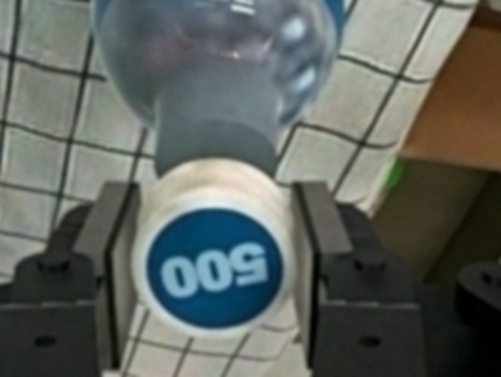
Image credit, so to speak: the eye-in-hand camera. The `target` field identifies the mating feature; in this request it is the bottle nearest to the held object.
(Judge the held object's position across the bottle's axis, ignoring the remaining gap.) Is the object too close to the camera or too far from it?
Too far
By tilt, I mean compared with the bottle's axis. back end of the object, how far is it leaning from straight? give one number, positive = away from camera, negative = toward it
-27°
